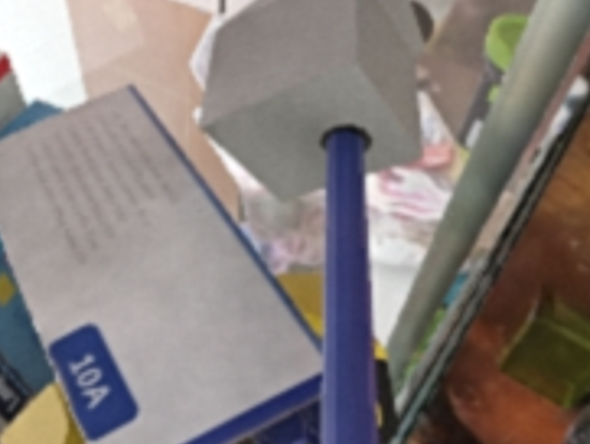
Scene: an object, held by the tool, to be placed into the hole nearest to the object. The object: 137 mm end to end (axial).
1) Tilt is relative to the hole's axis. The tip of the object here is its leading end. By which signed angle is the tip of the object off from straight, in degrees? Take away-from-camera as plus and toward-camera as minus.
+6°
